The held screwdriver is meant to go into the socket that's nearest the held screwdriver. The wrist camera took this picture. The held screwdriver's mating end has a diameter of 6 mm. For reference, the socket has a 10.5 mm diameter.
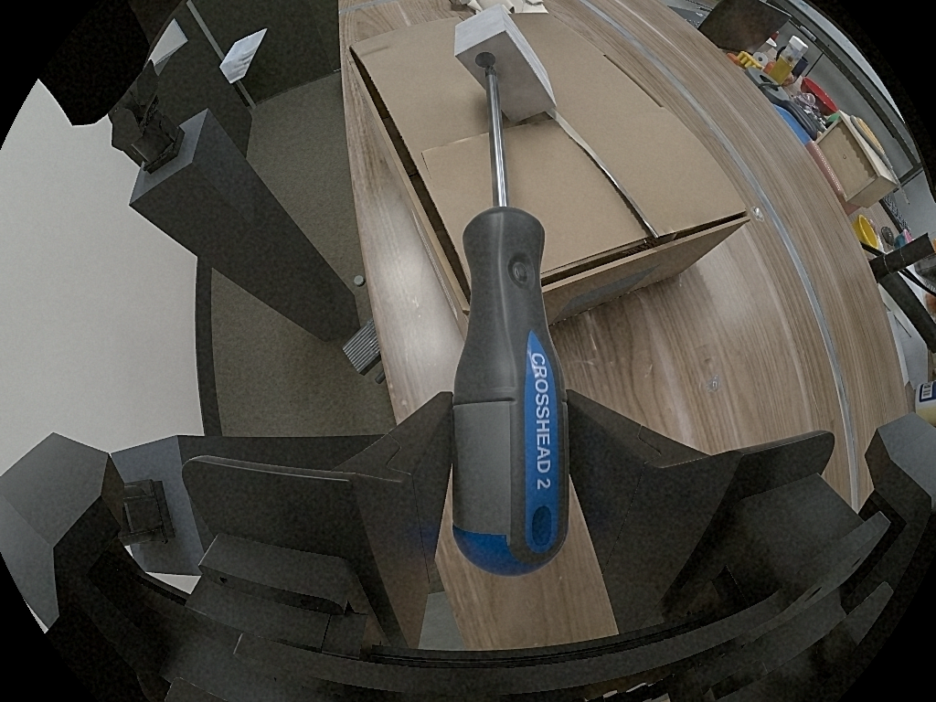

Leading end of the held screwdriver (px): (489, 66)
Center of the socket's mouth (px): (485, 59)
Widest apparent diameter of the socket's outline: 20 px
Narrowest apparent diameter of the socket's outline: 16 px
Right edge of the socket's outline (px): (495, 59)
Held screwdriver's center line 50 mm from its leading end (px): (495, 122)
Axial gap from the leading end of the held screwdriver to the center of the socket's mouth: 3.0 mm
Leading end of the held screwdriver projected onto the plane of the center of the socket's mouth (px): (489, 63)
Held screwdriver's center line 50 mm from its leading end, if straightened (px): (495, 122)
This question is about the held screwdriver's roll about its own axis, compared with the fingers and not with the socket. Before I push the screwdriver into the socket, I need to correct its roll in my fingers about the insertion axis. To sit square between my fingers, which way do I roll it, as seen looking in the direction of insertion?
Clockwise
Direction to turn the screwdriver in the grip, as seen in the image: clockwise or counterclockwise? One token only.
clockwise
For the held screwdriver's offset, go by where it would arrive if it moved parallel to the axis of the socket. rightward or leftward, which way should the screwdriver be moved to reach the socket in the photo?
leftward
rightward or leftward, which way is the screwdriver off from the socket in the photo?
rightward
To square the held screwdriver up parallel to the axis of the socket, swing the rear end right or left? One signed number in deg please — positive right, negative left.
0
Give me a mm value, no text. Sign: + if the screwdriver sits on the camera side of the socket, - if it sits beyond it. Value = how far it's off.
-2.5
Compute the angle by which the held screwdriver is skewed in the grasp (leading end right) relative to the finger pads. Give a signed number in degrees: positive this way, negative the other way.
0
